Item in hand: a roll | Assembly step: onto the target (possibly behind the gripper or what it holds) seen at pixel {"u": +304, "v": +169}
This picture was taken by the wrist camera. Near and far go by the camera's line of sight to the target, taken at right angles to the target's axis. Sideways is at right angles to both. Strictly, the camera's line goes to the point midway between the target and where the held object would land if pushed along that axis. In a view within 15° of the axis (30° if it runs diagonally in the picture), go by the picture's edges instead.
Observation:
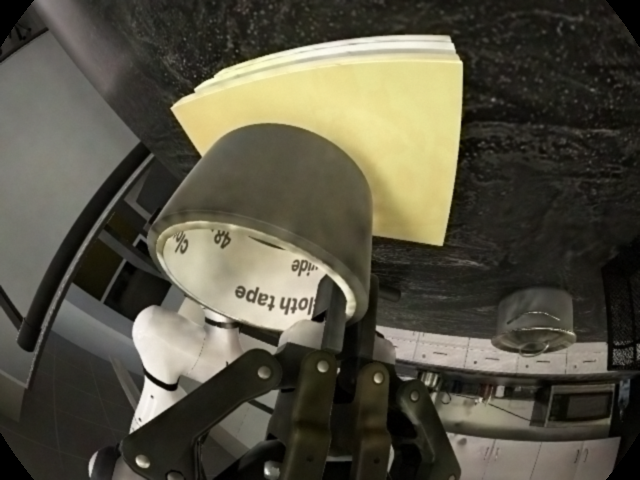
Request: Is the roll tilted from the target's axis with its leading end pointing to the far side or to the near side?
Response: far side

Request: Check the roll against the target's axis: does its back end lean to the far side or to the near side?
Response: near side

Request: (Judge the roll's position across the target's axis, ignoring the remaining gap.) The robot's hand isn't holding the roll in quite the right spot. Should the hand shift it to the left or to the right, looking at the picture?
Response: It should shift it to the right.

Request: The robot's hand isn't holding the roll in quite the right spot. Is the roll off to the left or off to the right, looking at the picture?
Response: It's off to the left.

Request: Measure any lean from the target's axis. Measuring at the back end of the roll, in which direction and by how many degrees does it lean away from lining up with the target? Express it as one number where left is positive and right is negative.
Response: -7°

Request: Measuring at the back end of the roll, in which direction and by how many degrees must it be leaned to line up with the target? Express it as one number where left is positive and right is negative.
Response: +7°

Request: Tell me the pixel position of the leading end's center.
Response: (281, 205)

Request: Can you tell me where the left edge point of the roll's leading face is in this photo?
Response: (200, 169)

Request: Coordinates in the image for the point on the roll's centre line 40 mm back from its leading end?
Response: (256, 274)

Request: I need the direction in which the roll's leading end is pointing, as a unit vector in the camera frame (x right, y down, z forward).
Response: [0.16, -0.77, 0.62]

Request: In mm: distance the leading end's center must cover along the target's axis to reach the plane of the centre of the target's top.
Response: 26.8 mm

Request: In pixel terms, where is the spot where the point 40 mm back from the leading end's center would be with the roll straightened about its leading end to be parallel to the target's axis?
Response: (242, 276)

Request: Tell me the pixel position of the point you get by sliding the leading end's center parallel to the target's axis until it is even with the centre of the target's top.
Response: (302, 168)

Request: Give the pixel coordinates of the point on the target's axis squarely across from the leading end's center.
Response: (283, 205)
